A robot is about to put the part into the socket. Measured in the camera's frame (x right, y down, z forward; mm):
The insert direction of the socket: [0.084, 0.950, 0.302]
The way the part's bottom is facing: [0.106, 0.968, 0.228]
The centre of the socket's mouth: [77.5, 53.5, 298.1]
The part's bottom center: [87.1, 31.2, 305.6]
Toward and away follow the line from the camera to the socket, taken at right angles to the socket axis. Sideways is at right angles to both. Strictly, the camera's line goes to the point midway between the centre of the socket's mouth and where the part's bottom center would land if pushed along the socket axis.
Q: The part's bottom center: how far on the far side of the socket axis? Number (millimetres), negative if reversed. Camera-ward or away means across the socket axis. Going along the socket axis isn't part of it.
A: +16.3
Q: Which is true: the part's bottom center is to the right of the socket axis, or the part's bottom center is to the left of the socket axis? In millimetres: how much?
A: 7.3 mm right
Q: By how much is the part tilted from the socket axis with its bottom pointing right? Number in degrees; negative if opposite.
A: +2
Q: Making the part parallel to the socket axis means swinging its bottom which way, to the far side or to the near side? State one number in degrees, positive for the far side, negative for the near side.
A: +4
